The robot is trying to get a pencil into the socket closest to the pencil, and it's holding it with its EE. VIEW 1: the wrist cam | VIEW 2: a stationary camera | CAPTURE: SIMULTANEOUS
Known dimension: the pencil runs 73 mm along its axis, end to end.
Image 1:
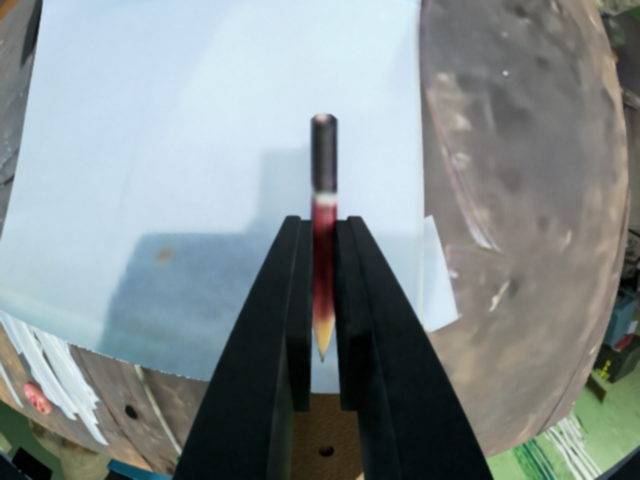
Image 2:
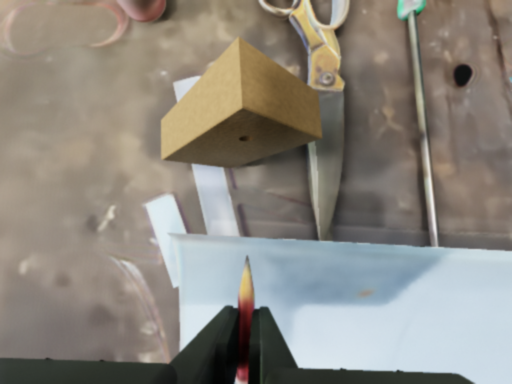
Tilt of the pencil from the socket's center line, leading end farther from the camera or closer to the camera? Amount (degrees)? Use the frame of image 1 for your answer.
0°
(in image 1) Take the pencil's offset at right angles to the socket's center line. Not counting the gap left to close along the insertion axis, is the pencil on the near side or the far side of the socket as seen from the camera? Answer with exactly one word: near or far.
near
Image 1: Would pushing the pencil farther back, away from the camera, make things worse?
No
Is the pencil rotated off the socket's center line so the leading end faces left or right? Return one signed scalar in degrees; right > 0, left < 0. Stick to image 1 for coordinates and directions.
-5
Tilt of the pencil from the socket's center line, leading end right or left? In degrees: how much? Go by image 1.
Left, 5°
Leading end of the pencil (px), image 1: [322, 362]
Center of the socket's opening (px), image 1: [326, 450]
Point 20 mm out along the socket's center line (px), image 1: [323, 424]
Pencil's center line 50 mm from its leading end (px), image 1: [324, 201]
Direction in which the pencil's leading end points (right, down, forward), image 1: [-0.01, 0.98, 0.21]
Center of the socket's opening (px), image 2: [246, 138]
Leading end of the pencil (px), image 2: [247, 255]
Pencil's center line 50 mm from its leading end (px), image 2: [244, 376]
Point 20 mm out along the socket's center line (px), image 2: [248, 180]
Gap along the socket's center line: 53.8 mm
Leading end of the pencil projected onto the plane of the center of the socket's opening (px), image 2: [241, 137]
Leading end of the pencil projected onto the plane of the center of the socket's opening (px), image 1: [331, 454]
